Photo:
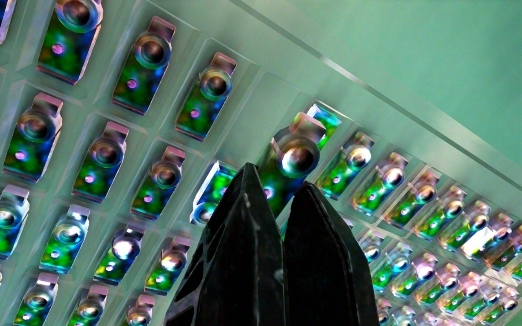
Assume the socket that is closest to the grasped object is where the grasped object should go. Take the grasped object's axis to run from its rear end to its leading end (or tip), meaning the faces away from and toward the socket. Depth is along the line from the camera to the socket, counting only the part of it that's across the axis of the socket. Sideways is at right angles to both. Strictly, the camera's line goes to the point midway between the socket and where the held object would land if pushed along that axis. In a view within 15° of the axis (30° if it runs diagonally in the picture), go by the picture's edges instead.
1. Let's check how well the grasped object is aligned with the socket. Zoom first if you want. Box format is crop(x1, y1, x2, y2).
crop(160, 0, 440, 280)
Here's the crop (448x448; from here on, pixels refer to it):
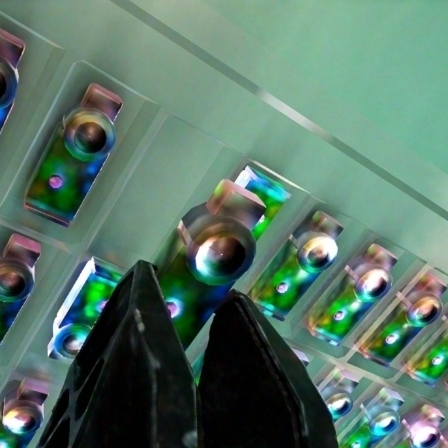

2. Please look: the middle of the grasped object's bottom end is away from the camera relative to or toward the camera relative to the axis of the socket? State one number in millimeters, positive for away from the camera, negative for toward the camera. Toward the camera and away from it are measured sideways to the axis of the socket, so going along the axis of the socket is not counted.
-8

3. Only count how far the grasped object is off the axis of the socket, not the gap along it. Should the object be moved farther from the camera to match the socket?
Yes

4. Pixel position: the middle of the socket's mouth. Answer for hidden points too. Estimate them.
x=162, y=203

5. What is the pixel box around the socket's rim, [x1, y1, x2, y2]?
[85, 110, 243, 281]

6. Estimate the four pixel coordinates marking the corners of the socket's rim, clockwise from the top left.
x=170, y=110, x=243, y=153, x=156, y=281, x=85, y=251

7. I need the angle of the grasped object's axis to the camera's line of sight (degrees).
34°

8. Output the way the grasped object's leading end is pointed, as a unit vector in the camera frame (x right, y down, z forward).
[-0.20, -0.50, 0.84]

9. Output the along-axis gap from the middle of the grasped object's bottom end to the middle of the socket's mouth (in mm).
40 mm

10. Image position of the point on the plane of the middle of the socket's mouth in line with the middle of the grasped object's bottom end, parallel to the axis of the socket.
x=149, y=177

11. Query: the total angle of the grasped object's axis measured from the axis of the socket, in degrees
0°
